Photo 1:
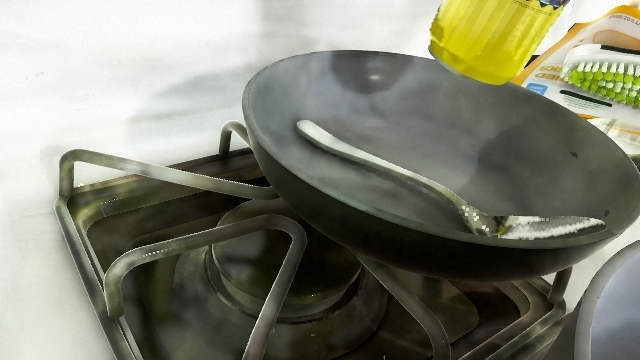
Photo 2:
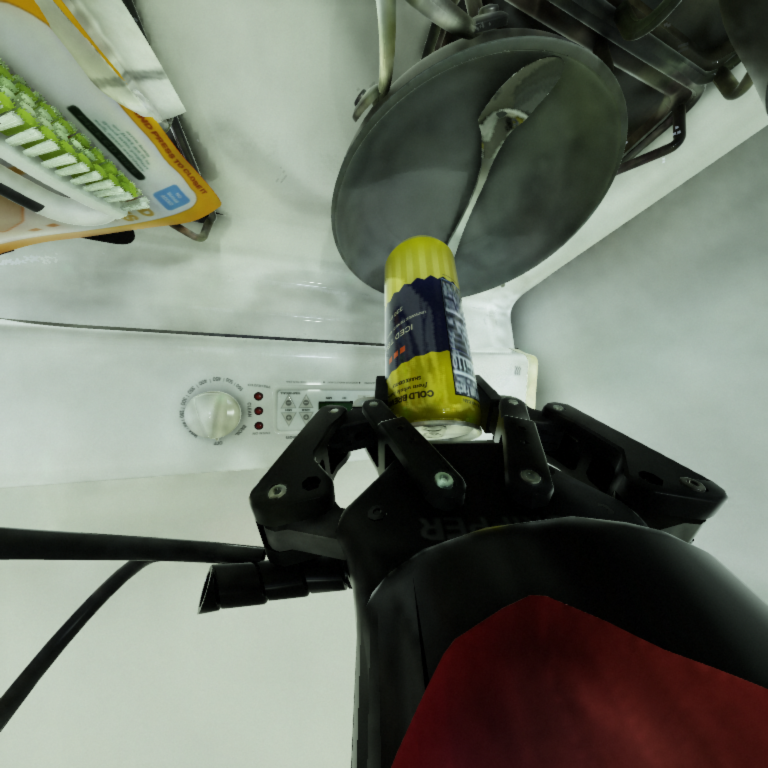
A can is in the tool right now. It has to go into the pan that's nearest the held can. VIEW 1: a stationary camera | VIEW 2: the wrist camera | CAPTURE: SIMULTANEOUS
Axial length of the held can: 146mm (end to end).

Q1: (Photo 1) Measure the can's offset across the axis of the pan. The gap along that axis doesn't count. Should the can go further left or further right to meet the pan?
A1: left

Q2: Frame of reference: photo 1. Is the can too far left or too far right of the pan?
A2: right

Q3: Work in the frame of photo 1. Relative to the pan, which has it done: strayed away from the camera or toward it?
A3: away

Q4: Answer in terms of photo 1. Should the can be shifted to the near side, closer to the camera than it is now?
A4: Yes

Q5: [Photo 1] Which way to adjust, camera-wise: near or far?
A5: Near.

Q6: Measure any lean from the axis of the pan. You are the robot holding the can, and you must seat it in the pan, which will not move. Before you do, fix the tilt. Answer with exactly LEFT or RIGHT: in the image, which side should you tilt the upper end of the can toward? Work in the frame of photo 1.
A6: LEFT

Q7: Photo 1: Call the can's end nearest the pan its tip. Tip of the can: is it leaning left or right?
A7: Left.

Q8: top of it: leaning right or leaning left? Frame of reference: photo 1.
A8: right
